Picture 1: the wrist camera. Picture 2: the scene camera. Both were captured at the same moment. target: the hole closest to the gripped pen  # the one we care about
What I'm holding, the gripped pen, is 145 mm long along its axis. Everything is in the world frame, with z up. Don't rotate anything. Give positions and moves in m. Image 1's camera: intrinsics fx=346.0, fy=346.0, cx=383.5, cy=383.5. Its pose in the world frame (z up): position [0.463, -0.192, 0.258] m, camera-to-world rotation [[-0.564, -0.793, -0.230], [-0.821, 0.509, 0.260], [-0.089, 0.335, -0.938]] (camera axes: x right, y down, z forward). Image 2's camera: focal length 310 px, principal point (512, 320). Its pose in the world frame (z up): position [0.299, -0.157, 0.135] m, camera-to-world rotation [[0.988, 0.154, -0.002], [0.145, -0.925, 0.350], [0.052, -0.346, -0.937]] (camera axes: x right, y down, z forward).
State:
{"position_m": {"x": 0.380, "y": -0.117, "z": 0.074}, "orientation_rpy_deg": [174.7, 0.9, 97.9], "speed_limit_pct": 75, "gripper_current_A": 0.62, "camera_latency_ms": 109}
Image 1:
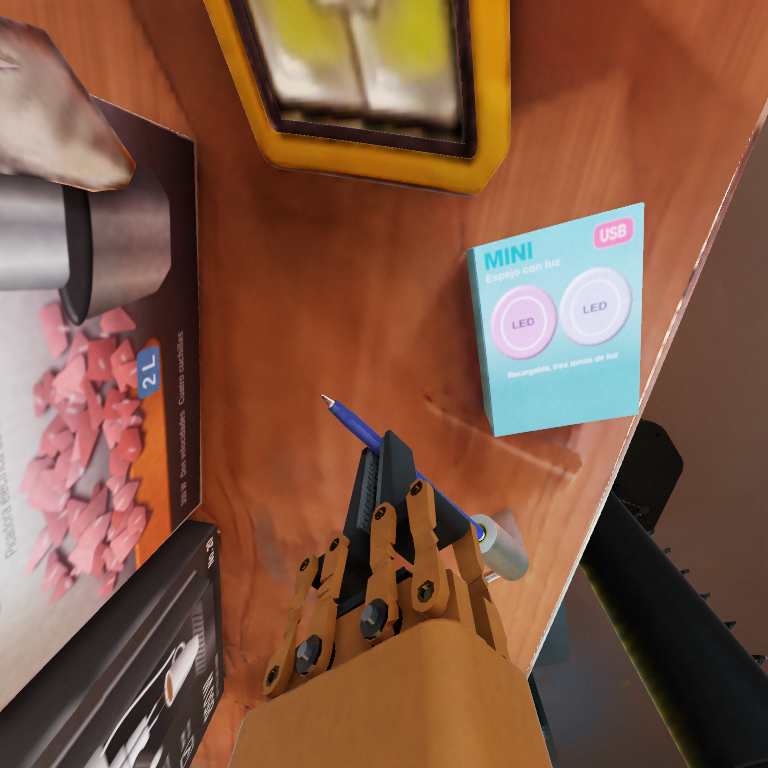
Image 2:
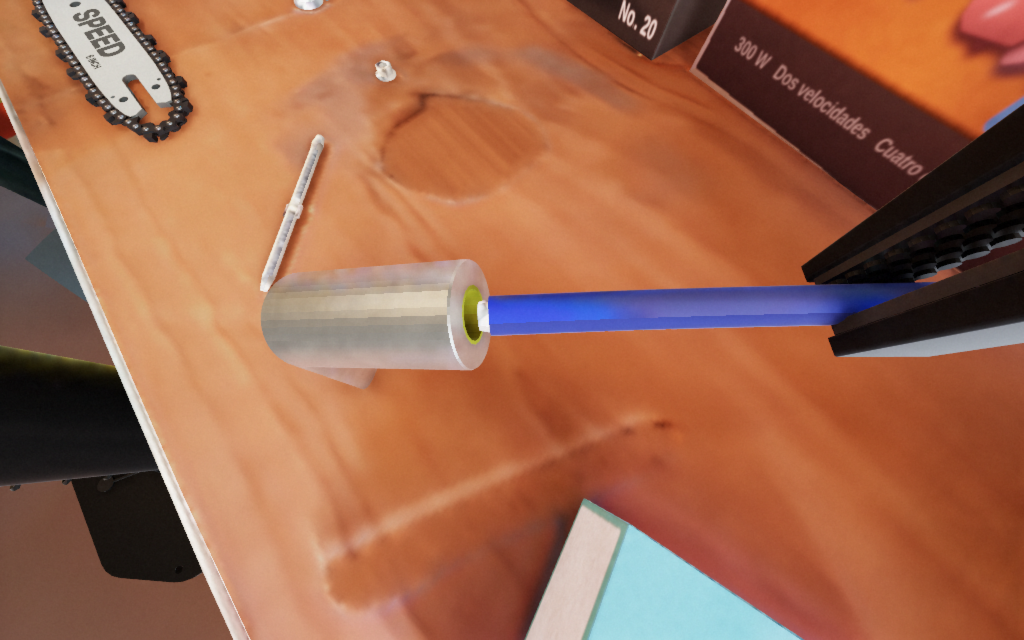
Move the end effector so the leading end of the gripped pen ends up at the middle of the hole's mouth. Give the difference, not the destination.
{"x": -0.002, "y": 0.002, "z": -0.006}
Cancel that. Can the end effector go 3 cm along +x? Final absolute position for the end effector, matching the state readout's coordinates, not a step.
{"x": 0.410, "y": -0.117, "z": 0.074}
